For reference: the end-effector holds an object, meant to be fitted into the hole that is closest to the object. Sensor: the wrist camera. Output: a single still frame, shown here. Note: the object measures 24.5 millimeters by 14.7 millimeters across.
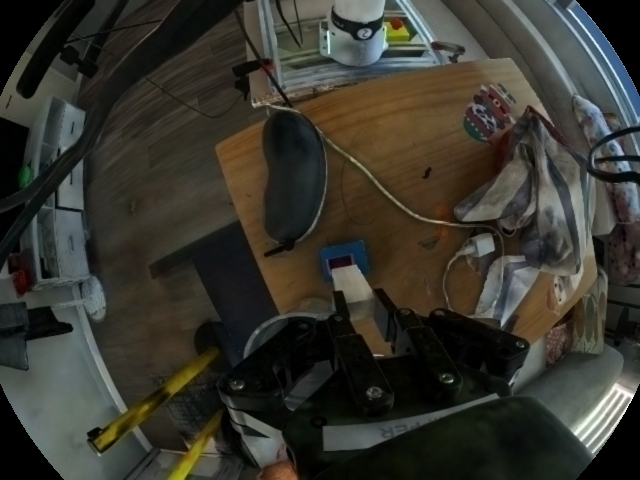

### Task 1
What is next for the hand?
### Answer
Tilt the object's rear end 5° left and 13° up in the image, pivoting on its leading end. Roll it 3° counterclockwise, as seen from its rear end. Shift the object 3.2 mm left and 7.2 mm up in the image. Then guide it straight in.
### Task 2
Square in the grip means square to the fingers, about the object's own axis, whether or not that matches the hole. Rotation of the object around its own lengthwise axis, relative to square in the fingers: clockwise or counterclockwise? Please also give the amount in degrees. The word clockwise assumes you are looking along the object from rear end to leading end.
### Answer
counterclockwise, 8°
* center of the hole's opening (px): (340,264)
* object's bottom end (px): (344,273)
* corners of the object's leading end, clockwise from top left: (331,268), (356,264), (358,278), (333,282)
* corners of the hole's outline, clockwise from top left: (327,259), (351,254), (354,269), (330,274)
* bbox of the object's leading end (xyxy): [331, 264, 358, 282]
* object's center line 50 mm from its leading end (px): (353,295)
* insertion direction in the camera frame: [0.06, 0.02, 1.00]
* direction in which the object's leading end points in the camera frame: [-0.04, -0.20, 0.98]
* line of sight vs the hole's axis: 5°
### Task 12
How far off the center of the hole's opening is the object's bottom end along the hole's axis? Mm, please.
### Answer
Hard to tell from nearly end-on: roughly 4 to 30 mm. A look from the side would settle it.
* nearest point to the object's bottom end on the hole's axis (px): (341,266)
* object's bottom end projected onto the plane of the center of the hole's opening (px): (344,271)
